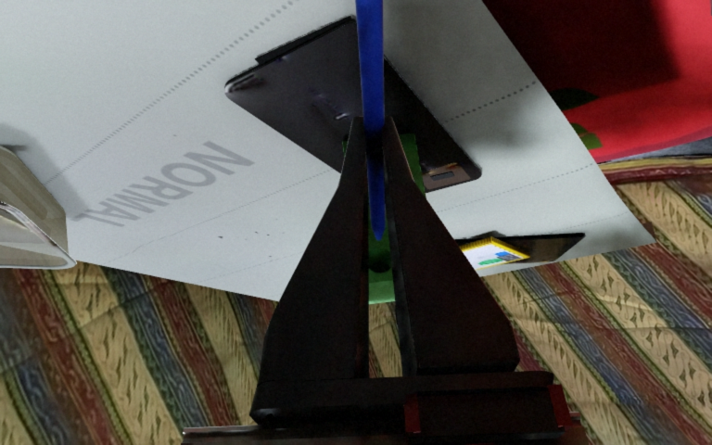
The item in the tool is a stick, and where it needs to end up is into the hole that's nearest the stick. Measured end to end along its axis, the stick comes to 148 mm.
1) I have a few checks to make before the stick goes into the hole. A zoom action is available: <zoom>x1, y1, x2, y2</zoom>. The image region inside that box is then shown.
<zoom>340, 190, 440, 290</zoom>
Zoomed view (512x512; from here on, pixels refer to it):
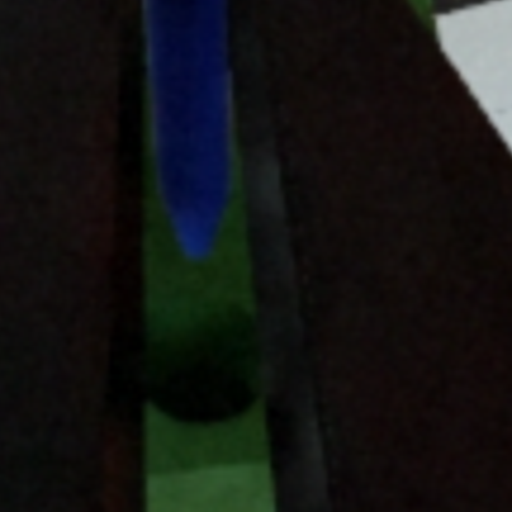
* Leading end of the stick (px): (197,252)
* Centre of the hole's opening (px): (202,359)
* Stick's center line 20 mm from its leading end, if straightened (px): (198,167)
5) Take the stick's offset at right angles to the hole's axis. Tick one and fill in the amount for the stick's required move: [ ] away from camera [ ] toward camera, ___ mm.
Toward camera, 8 mm
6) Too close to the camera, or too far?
Too far.
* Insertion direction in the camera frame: [0.04, 0.36, 0.93]
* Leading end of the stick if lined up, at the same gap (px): (202,347)
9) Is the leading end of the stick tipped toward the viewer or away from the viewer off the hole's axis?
Toward
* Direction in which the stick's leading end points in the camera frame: [0.06, 0.49, 0.87]
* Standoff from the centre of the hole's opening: 0.4 cm
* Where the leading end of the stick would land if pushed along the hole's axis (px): (197,266)
